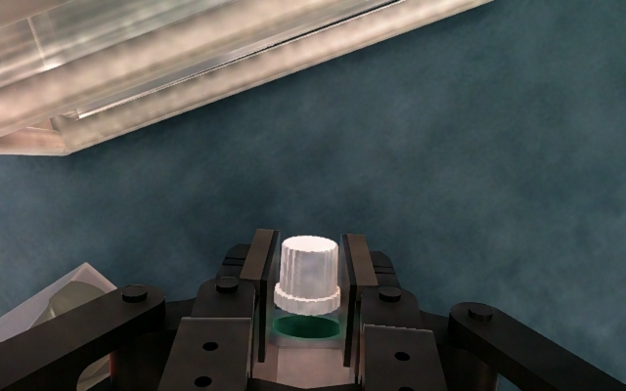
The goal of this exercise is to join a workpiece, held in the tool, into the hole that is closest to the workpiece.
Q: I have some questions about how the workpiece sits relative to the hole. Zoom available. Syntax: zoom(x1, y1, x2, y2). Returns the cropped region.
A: zoom(240, 211, 420, 391)
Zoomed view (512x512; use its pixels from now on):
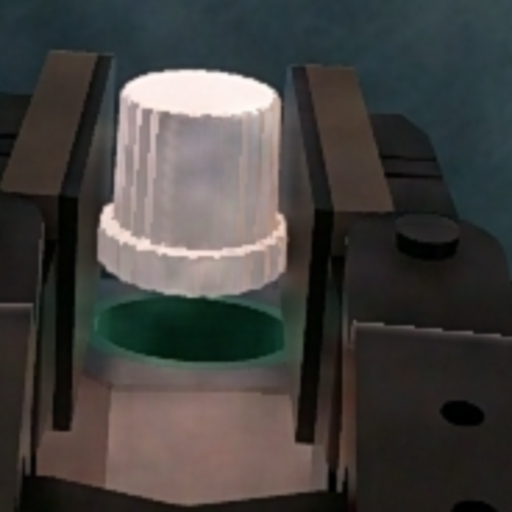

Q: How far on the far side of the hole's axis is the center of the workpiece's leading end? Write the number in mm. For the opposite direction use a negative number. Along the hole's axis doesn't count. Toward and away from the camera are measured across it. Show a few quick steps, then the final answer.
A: Leading end at (192, 258), hole at (193, 327)
Gap along the axis ≈ 8.9 mm
Pushed straight in, it lands at (186, 344)
Its miss has a component of 17.2 px to the near side
Scale that way ≈ 3.2 px/mm
Offset = 17.2 / 3.2 = 5.4 mm
Final answer: -5.4

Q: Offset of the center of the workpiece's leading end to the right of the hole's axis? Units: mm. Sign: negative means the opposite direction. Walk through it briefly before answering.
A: Leading end at (192, 258), hole at (193, 327)
Gap along the axis ≈ 8.9 mm
Pushed straight in, it lands at (186, 344)
Its miss has a component of 5.6 px left
Scale that way ≈ 9.75 px/mm
Offset = 5.6 / 9.75 = 0.6 mm
Final answer: -0.6

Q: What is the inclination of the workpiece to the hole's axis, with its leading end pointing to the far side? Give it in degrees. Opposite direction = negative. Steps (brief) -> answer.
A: If it were straight, the workpiece would be seen about 74° from end-on
It's seen about 67° from end-on
Its rear end leans 74 - 67 = 7° to the near side, so its leading end points to the far side
Final answer: 7

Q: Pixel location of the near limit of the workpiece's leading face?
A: (189, 299)

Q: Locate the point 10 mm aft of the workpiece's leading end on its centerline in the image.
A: (197, 163)

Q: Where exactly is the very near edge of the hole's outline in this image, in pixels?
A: (191, 362)

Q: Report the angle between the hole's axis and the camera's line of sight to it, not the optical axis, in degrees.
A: 72°

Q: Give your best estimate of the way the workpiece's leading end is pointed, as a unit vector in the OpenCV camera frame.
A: [-0.05, 0.98, 0.20]
